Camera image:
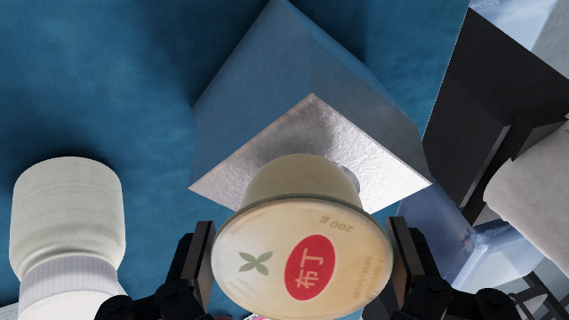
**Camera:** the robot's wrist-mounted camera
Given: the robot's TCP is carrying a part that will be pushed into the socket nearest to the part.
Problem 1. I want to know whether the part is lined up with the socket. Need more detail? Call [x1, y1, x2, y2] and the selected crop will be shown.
[100, 0, 420, 320]
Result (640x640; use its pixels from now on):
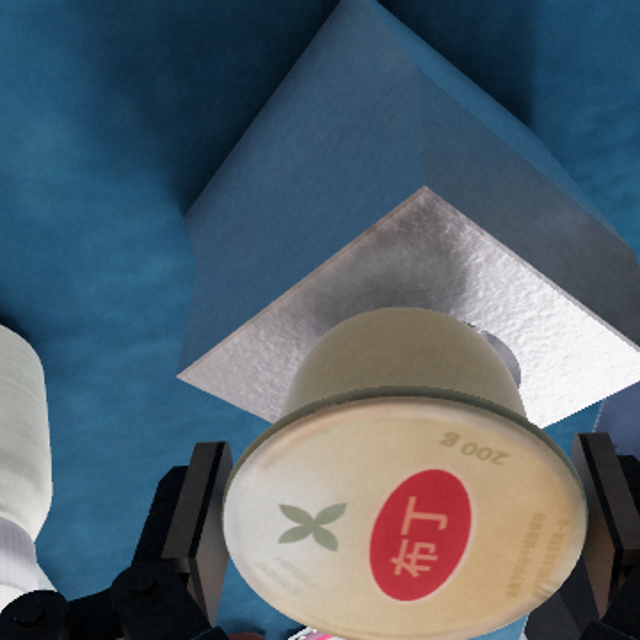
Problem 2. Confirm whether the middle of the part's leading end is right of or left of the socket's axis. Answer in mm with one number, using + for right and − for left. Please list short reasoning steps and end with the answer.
Leading end at [402, 389], socket at [412, 384]
Gap along the axis ≈ 16.3 mm
Pushed straight in, it lands at [401, 340]
Its miss has a component of 10.3 px left
Scale that way ≈ 3.53 px/mm
Offset = 10.3 / 3.53 = 2.9 mm
So: -2.9
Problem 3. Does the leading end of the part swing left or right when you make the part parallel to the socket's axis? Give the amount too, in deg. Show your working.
Leading end at [402, 389]
50 mm back along its center line: [403, 537]
If it were straight, that would be at [406, 573]
The difference has a component of 1.5 px left
At about 4.59 px/mm, that's 1.5 / 4.59 = 0.3 mm
Its tail end leans asin(0.3 / 50) = 0° that way
So: 0°
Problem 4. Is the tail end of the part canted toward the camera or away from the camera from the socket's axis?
Toward
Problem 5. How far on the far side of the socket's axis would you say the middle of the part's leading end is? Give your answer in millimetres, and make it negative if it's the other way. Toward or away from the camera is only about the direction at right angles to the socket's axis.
-20.8
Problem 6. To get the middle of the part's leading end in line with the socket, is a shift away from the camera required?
Yes
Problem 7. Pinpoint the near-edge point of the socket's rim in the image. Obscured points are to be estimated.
[411, 315]
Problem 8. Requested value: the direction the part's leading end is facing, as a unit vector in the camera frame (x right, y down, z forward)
[0.03, -0.56, 0.83]
